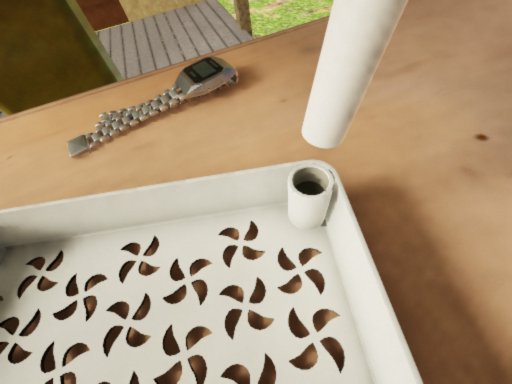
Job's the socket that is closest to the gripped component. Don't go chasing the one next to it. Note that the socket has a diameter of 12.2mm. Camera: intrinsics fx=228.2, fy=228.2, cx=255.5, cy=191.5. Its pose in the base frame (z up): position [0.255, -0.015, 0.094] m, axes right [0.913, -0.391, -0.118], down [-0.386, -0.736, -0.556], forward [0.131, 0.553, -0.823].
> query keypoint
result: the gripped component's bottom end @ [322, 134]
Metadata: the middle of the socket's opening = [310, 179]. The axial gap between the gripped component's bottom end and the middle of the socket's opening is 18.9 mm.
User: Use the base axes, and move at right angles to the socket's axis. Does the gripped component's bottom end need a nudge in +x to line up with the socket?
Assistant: no

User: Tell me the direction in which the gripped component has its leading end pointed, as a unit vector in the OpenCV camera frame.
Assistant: [-0.03, 0.56, 0.82]

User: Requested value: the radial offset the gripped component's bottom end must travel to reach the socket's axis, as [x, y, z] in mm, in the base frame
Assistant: [-2.8, -1.3, 0.0]

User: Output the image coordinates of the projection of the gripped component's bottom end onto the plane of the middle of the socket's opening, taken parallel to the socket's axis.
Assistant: [315, 174]

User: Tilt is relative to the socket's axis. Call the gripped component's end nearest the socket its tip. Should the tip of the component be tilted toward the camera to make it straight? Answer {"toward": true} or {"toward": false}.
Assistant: {"toward": false}

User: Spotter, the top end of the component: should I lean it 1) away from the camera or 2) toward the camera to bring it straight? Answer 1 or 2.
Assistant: 2

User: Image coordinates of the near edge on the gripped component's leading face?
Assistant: [320, 148]

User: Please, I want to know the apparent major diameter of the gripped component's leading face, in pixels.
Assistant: 43

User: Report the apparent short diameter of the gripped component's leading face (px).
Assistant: 27

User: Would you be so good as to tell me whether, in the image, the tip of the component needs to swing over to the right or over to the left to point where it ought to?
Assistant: It needs to swing 8° over to the right.

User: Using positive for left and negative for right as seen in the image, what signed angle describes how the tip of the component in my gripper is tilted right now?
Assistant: 8°

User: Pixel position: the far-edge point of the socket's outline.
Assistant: [313, 166]

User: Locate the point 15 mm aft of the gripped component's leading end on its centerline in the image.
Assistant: [339, 84]

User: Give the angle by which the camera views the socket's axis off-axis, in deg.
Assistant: 37

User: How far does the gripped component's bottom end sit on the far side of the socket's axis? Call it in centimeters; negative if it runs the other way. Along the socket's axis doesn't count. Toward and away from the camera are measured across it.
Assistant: 0.3

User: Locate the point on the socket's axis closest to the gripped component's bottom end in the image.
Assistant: [316, 140]

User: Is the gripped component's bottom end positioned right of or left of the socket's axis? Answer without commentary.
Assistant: right

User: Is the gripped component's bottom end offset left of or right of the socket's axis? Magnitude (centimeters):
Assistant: 0.1 cm right

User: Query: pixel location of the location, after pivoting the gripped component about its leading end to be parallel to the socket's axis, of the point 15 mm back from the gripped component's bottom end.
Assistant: [330, 85]

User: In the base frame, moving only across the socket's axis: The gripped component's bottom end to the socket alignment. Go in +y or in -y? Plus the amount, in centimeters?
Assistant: 0.1 cm -y

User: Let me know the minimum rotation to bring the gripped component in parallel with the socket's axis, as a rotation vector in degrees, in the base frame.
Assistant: [-3, -8, 0]

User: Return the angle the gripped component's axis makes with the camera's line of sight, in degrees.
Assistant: 51
